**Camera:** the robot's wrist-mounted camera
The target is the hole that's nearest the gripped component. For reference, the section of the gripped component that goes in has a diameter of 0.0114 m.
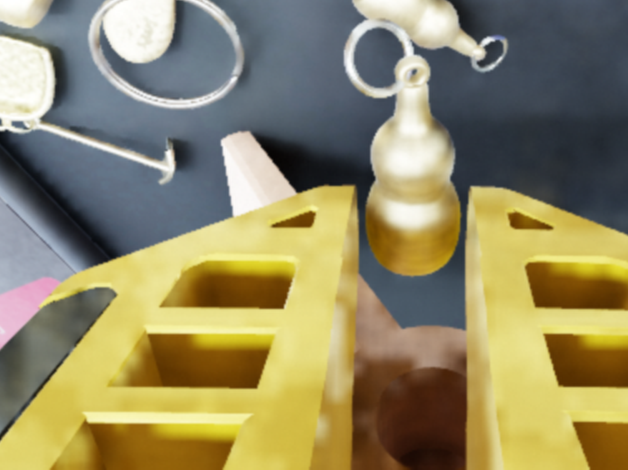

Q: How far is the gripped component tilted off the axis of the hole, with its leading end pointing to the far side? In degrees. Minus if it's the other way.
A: -1

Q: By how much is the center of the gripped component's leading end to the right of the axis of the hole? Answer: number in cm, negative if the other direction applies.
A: -0.26

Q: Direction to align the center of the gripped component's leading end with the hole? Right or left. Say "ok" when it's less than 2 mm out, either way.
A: Right

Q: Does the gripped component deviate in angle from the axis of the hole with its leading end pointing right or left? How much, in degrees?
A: 0 degrees

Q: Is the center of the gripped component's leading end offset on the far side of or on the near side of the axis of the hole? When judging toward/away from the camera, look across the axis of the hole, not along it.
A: Far side

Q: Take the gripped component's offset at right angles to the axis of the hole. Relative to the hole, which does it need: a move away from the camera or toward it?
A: toward
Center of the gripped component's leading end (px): (413, 249)
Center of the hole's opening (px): (432, 416)
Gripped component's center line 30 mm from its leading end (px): (412, 33)
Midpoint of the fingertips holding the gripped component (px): (412, 209)
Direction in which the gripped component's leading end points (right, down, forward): [0.01, 0.87, 0.50]
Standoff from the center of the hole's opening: 2.23 cm
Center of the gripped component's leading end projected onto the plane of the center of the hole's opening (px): (413, 366)
